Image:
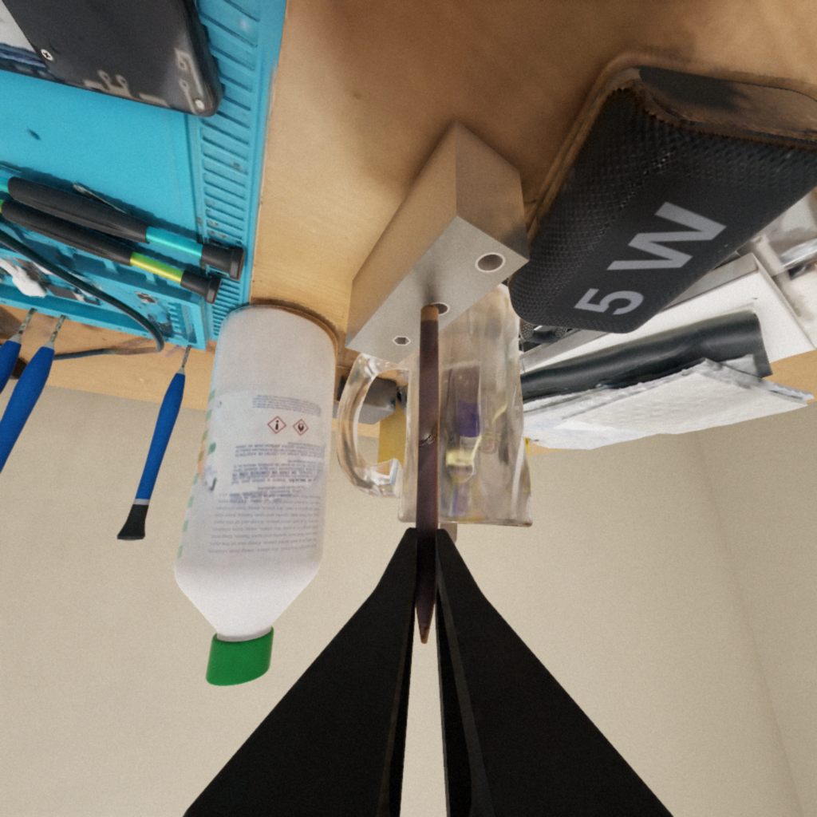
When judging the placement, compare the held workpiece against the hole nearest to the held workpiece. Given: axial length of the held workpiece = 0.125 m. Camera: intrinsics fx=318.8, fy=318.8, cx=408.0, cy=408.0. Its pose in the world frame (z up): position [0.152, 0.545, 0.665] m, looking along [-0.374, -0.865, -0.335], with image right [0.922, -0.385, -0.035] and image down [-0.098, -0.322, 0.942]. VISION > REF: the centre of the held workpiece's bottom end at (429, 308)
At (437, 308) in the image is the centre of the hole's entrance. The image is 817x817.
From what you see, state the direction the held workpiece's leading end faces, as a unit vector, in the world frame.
[-0.02, -0.05, -1.00]

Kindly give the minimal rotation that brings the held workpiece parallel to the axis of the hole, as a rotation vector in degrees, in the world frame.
[3, -1, 0]

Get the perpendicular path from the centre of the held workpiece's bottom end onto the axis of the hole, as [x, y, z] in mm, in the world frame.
[2.5, -4.1, 0.0]

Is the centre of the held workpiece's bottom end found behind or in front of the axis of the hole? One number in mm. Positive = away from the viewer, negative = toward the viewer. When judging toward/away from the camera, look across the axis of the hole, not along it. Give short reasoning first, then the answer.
Leading end at (429, 308), hole at (437, 308)
Gap along the axis ≈ 1.9 mm
Pushed straight in, it lands at (429, 304)
Its miss has a component of 4.4 px toward the viewer
Scale that way ≈ 1.4 px/mm
Offset = 4.4 / 1.4 = 3.1 mm
Answer: -3.1

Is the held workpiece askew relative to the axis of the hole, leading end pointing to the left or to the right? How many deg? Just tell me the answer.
0 degrees

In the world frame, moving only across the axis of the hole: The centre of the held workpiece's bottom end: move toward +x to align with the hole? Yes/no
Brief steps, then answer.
Move to the right ≈ 3.7 mm, along [0.95, -0.32, 0.00]
Move away from the viewer ≈ 3.1 mm, along [-0.32, -0.95, 0.00]
x: 3.7 × 0.95 + 3.1 × -0.32 = 2.5 mm
Answer: yes

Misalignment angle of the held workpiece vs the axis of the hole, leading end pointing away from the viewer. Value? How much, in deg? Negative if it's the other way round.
3

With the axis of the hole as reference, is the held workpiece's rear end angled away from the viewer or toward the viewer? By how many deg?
3 degrees toward

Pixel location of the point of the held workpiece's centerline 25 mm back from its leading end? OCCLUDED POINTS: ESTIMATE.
(428, 356)

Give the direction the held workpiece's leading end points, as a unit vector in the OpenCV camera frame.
[0.04, -0.92, 0.39]

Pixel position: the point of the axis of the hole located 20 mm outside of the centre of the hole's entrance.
(437, 347)

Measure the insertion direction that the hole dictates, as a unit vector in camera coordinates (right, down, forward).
[0.04, -0.94, 0.33]
